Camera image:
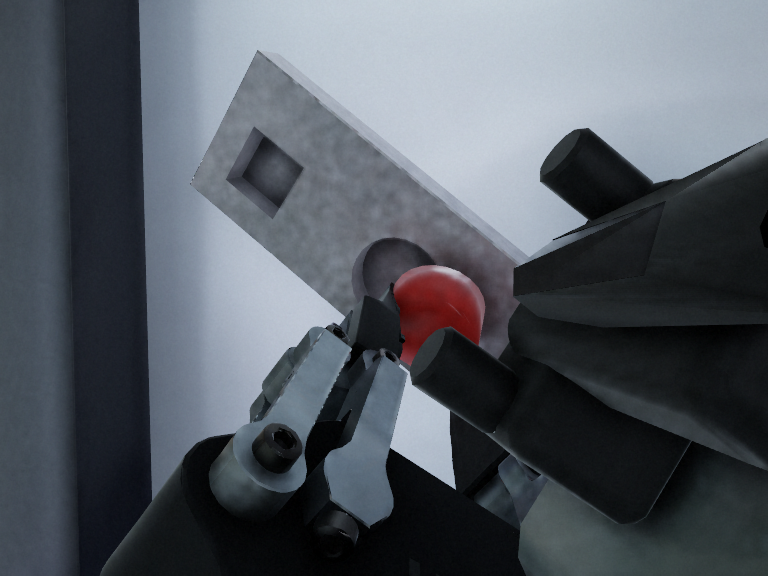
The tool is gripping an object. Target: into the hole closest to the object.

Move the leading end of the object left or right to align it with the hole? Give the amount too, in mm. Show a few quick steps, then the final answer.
Leading end at (437, 303), hole at (395, 284)
Gap along the axis ≈ 5.8 mm
Pushed straight in, it lands at (442, 298)
Its miss has a component of 47.1 px right
Scale that way ≈ 2.81 px/mm
Offset = 47.1 / 2.81 = 16.8 mm
So: Left, 16.8 mm

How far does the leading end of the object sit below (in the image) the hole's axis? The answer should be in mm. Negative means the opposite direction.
3.2

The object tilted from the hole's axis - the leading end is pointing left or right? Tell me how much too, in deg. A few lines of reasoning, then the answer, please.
Leading end at (437, 303)
10 mm back along its center line: (432, 323)
If it were straight, that would be at (429, 313)
The difference has a component of 2.1 px right
At about 3.09 px/mm, that's 2.1 / 3.09 = 0.7 mm
Its rear end leans asin(0.7 / 10) = 4° that way, so its leading end points left
So: Left, 4°

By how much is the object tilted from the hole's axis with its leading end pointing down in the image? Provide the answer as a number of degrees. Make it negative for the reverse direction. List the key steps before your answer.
Leading end at (437, 303)
10 mm back along its center line: (432, 323)
If it were straight, that would be at (429, 313)
The difference has a component of 10.3 px down in the image
At about 2.97 px/mm, that's 10.3 / 2.97 = 3.5 mm
Its rear end leans asin(3.5 / 10) = 20° that way, so its leading end points up in the image
So: -20
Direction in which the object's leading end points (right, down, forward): [0.26, -0.60, 0.76]
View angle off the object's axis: 40°
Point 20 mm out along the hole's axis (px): (375, 302)
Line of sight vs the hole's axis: 25°
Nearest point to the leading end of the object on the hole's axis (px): (389, 289)
